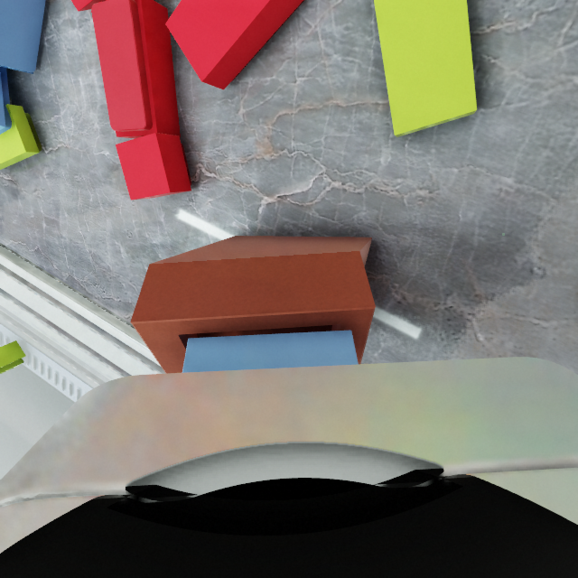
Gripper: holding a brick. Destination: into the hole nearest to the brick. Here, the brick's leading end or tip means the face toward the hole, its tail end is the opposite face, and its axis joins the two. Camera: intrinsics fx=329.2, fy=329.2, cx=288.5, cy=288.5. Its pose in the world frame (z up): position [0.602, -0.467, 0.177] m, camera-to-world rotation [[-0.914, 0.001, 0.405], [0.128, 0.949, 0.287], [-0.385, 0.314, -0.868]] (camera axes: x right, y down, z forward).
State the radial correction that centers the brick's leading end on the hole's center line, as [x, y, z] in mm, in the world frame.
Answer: [4.0, 1.1, 0.9]

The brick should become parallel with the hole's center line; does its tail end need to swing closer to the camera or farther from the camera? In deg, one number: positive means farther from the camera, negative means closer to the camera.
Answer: -1

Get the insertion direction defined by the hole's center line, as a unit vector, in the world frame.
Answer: [0.31, -0.53, -0.79]

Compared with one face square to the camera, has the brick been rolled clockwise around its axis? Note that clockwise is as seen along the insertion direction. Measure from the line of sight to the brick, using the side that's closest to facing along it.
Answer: no

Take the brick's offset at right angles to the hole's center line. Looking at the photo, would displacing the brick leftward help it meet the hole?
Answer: Yes

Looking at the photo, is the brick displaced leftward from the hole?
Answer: No

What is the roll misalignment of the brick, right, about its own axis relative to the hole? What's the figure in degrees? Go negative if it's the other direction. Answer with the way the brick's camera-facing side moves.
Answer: +1

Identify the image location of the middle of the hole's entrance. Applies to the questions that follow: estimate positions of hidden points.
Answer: (263, 350)

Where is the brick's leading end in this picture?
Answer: (272, 353)

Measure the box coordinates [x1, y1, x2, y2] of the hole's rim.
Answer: [178, 324, 340, 372]

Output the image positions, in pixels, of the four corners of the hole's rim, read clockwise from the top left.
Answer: (178, 334), (340, 324), (335, 364), (198, 372)

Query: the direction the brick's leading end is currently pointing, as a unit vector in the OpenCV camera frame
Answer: [-0.05, -0.76, 0.64]

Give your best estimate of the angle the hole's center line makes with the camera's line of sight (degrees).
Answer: 59°

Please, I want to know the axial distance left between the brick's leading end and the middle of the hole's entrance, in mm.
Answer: 3 mm

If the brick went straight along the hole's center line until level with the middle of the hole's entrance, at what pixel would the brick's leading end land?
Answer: (272, 348)

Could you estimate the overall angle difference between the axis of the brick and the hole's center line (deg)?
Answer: 1°
